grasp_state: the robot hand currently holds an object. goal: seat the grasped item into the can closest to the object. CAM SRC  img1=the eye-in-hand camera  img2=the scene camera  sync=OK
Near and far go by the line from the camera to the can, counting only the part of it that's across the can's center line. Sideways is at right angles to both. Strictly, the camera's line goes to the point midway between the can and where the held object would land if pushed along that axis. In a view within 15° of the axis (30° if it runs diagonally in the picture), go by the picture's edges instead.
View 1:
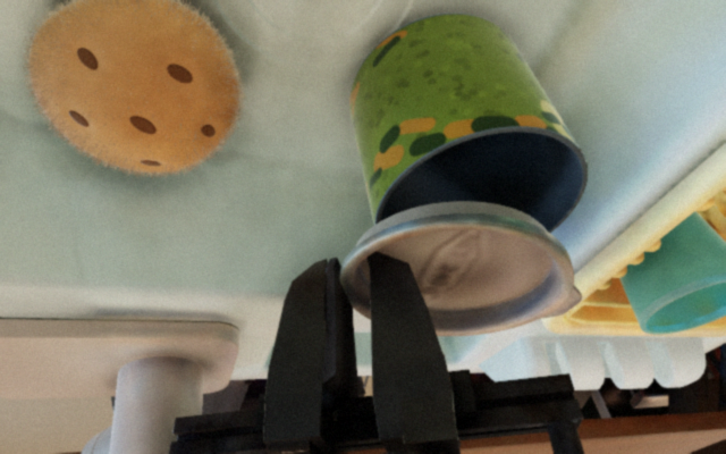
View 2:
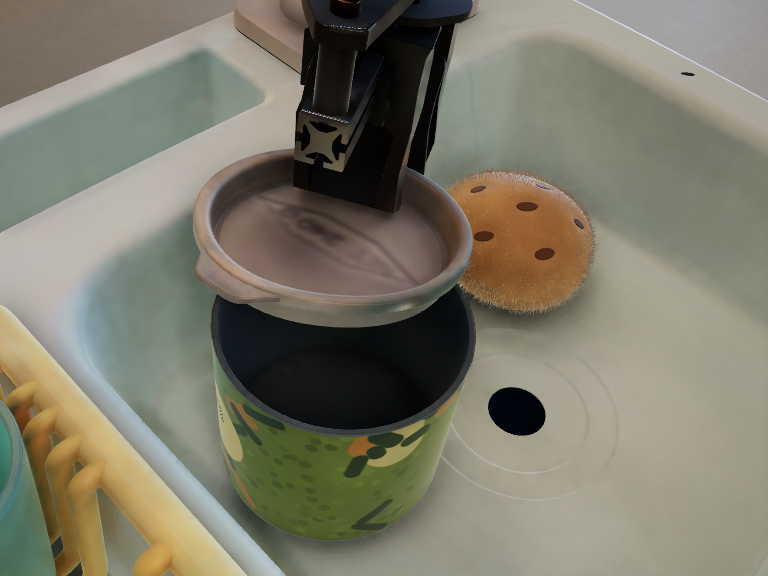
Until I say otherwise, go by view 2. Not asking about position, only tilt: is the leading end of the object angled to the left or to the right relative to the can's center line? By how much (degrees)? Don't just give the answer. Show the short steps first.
Leading end at [331, 248]
10 mm back along its center line: [336, 213]
If it were straight, that would be at [333, 218]
The difference has a component of 1.8 px to the right
At about 4.35 px/mm, that's 1.8 / 4.35 = 0.4 mm
Its rear end leans asin(0.4 / 10) = 2° that way, so its leading end points to the left
So: 2 deg left
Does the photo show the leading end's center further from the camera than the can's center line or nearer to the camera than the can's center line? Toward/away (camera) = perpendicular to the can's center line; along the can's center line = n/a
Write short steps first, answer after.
View 2: leading end at [331, 248], can at [345, 319]
View 1: leading end at [452, 262], can at [480, 211]
Let g be the gap along the axis, d the offset away from view 2's camera, and s the offset to the right in view 2
s ≈ -5.1 mm
In view 2 it looks 16.4 mm out along the axis: 0.62 g + 0.78 d + 0.02 s = 16.4
In view 1 it looks 11.3 mm out along the axis: 0.81 g - 0.01 d - 0.58 s = 11.3
Solving: g = 10.5 mm, d = 12.8 mm
So: further
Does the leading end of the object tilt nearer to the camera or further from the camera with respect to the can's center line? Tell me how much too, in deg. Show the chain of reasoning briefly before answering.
Leading end at [331, 248]
10 mm back along its center line: [336, 213]
If it were straight, that would be at [333, 218]
The difference has a component of 5.8 px further from the camera
At about 3.03 px/mm, that's 5.8 / 3.03 = 1.9 mm
Its rear end leans asin(1.9 / 10) = 11° that way, so its leading end points nearer to the camera
So: 11 deg nearer
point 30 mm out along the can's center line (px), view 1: [515, 299]
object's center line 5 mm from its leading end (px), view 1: [453, 277]
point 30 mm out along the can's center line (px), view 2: [356, 231]
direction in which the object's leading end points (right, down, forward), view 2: [-0.16, 0.78, 0.61]
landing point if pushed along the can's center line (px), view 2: [328, 277]
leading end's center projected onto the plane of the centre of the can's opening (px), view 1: [443, 235]
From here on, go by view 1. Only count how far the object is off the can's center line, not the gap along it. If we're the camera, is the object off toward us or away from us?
away from us
